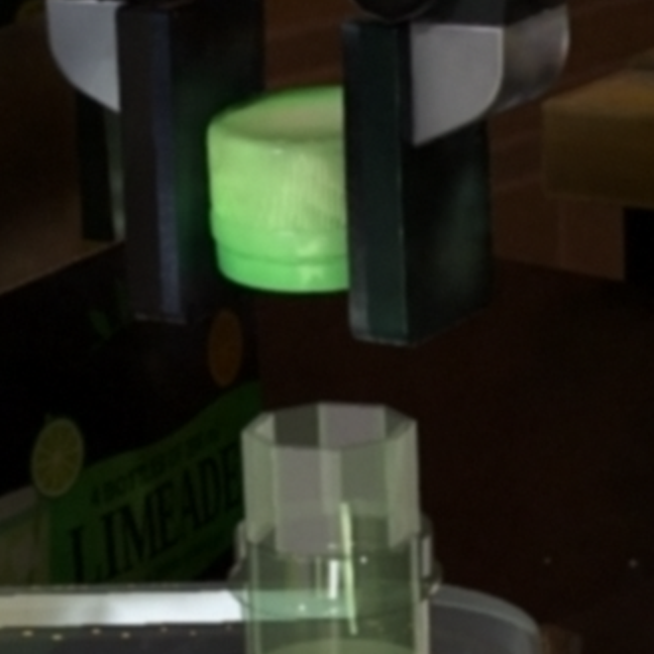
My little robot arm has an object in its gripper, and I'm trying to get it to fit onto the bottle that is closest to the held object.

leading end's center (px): [323, 257]
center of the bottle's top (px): [328, 426]
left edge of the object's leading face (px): [217, 265]
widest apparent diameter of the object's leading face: 212 px
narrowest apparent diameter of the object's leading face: 67 px
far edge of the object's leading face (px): [322, 225]
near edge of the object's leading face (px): [325, 292]
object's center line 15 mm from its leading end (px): [315, 136]
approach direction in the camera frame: [0.06, 0.95, 0.29]
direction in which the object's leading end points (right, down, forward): [0.09, 0.93, 0.36]
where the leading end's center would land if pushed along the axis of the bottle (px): [330, 425]

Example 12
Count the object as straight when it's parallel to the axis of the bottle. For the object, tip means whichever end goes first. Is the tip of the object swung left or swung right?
It's swung right.

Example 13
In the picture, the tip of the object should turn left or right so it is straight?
left

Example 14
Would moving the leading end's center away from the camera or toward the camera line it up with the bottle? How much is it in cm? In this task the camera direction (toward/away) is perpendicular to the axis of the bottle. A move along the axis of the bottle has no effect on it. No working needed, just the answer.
toward, 0.01 cm

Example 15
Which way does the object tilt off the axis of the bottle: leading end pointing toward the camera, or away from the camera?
away

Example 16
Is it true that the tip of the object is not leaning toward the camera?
Yes
